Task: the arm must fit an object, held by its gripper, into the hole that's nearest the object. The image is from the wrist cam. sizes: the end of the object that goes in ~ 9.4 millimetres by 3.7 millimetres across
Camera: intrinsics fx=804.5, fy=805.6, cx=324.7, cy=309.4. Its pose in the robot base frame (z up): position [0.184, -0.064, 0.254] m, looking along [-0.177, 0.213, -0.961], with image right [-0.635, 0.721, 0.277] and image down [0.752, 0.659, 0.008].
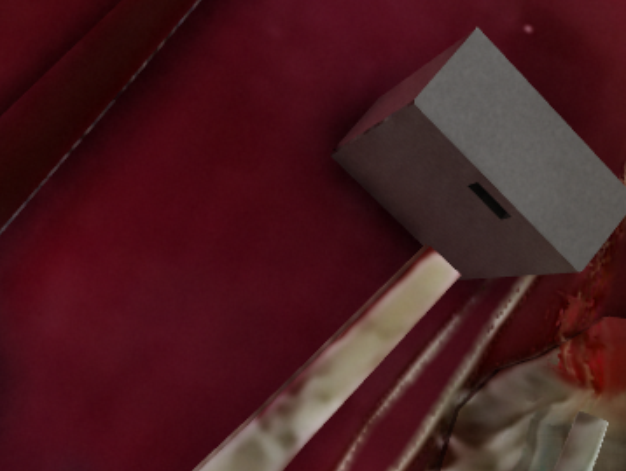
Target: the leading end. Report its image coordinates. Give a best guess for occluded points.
[443, 258]
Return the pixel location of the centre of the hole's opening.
[489, 201]
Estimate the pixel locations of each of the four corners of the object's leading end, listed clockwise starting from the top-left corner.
[426, 242], [430, 245], [461, 275], [456, 272]
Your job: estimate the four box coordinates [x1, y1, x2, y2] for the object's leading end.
[426, 242, 461, 275]
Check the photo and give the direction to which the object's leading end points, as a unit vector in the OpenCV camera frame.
[0.68, -0.73, -0.08]
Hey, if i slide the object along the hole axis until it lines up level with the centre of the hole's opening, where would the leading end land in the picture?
[499, 191]
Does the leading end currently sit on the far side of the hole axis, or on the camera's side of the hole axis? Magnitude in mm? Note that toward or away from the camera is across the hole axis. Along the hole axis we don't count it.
Camera's side, 7 mm
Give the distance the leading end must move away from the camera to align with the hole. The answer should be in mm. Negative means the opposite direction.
+7
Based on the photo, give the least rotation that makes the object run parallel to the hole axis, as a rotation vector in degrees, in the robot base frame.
[0, -15, 0]
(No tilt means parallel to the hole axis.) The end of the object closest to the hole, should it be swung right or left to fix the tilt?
It should be swung left.
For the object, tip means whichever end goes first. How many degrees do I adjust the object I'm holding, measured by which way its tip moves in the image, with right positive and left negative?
-4°
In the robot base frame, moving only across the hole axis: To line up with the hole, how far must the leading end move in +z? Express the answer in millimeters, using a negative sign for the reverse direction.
-7
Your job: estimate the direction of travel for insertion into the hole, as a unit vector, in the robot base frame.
[-1.00, 0.00, 0.00]
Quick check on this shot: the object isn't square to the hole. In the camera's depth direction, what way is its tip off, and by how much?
Toward the camera, 15°
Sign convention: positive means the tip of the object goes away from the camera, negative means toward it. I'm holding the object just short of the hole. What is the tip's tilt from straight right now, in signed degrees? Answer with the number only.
-15
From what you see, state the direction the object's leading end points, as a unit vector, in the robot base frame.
[-0.97, 0.00, 0.26]
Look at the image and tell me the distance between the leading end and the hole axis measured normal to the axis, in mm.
7 mm
